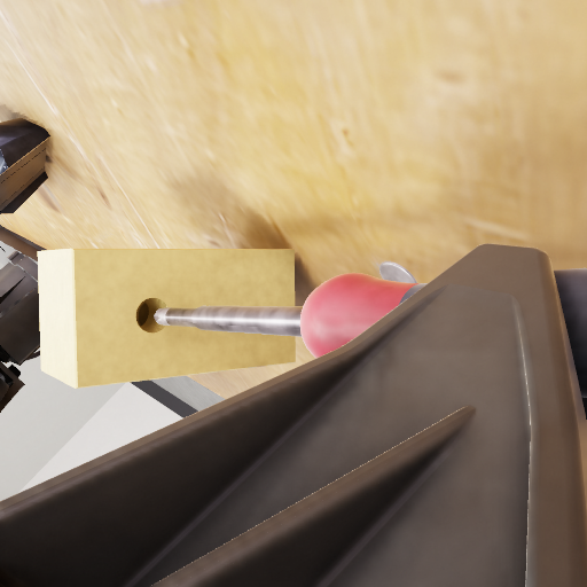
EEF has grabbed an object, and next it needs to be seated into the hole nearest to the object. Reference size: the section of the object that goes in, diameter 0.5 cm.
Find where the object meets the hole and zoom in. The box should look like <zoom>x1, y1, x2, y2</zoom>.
<zoom>80, 260, 210, 390</zoom>
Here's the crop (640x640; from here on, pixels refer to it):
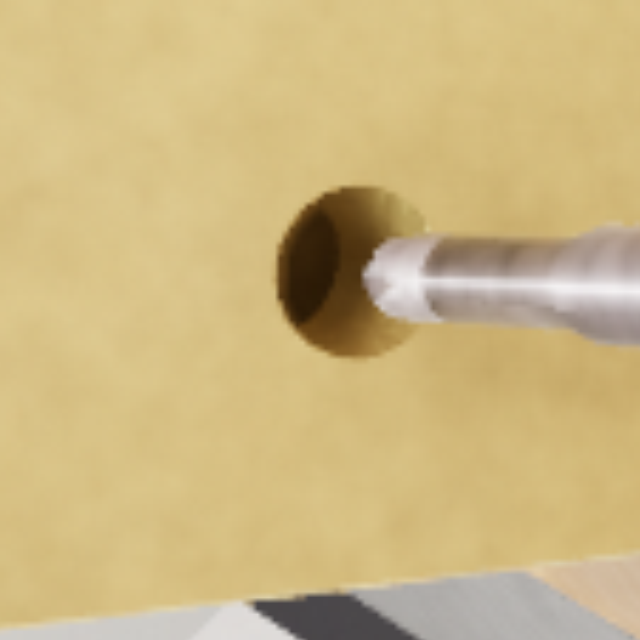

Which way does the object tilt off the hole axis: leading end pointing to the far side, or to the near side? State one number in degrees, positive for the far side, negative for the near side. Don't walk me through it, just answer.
-3

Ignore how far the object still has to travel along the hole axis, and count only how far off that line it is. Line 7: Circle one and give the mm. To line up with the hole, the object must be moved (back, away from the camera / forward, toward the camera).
Back, away from the camera, 2.8 mm

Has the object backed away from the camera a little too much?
No

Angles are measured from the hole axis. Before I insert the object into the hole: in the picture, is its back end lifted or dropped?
Lifted

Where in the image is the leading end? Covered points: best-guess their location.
(372, 275)

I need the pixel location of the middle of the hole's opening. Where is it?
(359, 272)

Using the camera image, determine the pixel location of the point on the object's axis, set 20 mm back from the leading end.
(538, 282)

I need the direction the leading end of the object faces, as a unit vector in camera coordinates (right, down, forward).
[-0.61, 0.01, 0.79]

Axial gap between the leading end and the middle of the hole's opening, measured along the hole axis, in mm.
8.8 mm

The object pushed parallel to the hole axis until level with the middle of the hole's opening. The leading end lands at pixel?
(316, 266)

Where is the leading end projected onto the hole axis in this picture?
(416, 281)
